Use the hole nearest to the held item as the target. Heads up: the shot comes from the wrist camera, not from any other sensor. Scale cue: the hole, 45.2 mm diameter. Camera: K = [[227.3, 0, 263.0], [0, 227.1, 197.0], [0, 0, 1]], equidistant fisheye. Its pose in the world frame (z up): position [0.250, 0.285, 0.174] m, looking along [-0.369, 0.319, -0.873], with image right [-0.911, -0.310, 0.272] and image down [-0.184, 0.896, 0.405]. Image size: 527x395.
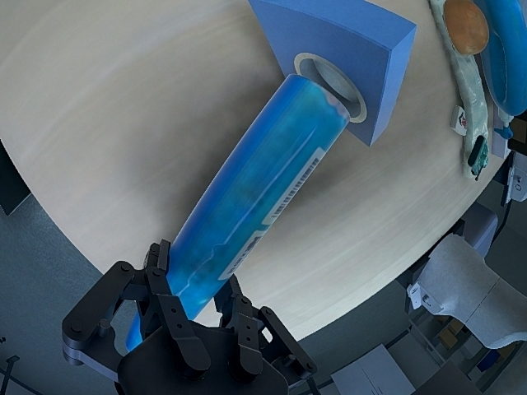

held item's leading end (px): (320, 96)
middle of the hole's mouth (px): (329, 89)
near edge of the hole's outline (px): (342, 76)
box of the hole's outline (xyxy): [299, 58, 360, 117]
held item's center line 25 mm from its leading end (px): (294, 131)
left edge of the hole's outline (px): (299, 62)
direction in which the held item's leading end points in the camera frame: [0.58, -0.77, -0.27]
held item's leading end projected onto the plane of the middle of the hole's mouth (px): (328, 88)
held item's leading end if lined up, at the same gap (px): (320, 97)
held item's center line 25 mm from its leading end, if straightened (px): (290, 126)
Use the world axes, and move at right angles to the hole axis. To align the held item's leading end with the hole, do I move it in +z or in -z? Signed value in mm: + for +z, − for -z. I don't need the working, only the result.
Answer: -0.7
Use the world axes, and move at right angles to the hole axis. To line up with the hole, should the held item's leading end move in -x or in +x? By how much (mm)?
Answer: -x, 0.8 mm
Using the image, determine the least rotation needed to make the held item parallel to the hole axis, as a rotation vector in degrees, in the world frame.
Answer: [4, -2, -10]
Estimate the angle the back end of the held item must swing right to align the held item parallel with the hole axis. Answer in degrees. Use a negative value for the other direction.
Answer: -7.3
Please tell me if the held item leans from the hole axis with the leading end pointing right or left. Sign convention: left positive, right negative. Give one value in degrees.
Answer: 7.3
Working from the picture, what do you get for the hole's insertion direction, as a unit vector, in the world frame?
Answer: [-0.44, -0.90, 0.00]
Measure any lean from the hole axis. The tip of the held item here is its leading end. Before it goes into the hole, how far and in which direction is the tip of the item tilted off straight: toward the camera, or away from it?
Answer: 7.8° toward the camera
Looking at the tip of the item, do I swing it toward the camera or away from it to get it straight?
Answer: Away
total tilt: 10.6°
